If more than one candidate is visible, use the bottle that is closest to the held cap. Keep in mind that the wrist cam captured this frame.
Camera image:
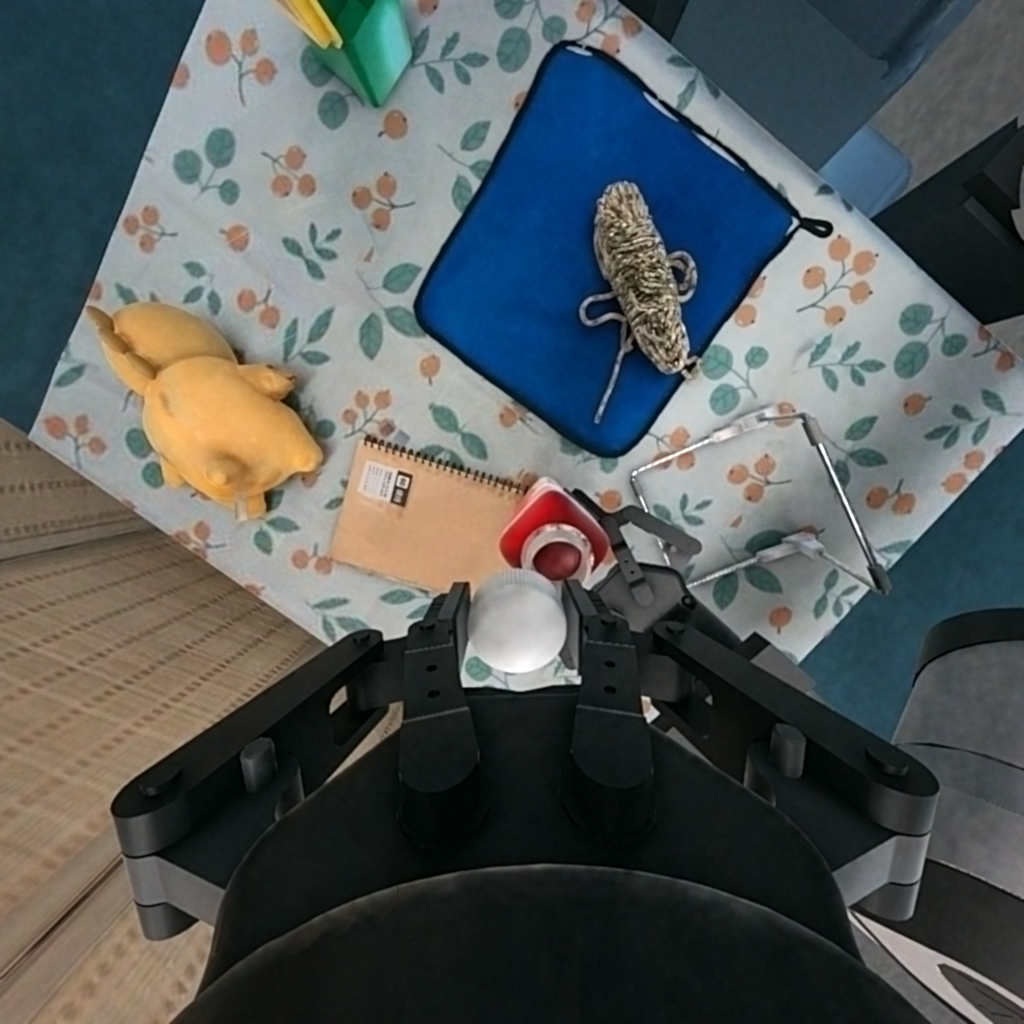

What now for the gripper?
Swing the held cap's tail end 3° left and 5° to the near side, pivoting on its leading end. Shift the held cap 22 mm right and 9 mm to the near side. Then slide it straight on.
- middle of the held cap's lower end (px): x=516, y=610
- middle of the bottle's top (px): x=559, y=568
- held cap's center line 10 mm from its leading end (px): x=516, y=622
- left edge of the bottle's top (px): x=526, y=570
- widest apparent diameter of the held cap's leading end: 91 px
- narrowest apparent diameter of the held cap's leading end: 82 px
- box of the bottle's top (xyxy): [527, 537, 591, 598]
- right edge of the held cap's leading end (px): x=562, y=607
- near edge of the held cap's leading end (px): x=513, y=568
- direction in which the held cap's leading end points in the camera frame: [0.00, -0.25, 0.97]
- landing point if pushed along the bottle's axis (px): x=518, y=586
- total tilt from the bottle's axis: 6°
